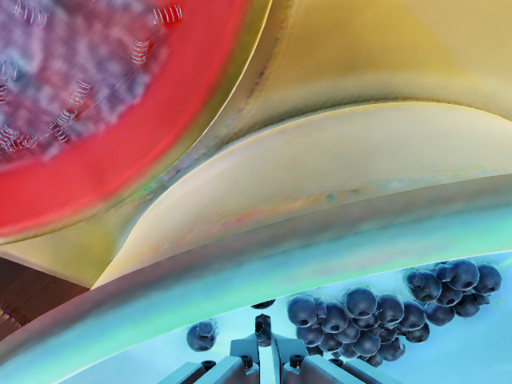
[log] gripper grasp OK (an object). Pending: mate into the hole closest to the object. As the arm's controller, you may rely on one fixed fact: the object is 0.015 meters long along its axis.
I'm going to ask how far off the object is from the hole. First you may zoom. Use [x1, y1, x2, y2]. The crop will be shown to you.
[200, 270, 300, 370]
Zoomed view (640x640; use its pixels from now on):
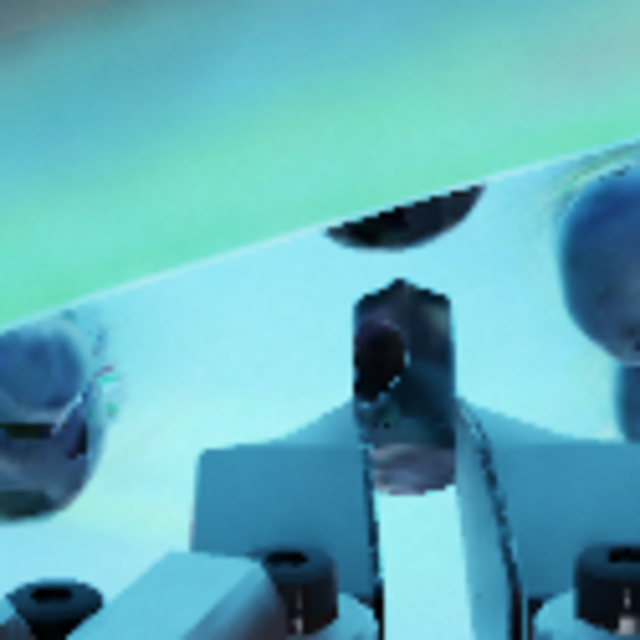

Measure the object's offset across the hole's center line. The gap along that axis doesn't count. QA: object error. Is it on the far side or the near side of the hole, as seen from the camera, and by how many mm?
Far side, 5.2 mm

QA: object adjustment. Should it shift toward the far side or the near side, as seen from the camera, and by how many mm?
Near side, 5.2 mm
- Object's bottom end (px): (401, 285)
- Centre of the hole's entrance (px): (395, 217)
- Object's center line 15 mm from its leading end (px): (408, 465)
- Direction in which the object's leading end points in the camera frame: [-0.02, -0.73, 0.68]
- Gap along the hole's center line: 3.2 mm
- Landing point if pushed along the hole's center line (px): (396, 249)
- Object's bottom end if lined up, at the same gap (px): (401, 253)
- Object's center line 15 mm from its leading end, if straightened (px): (426, 464)
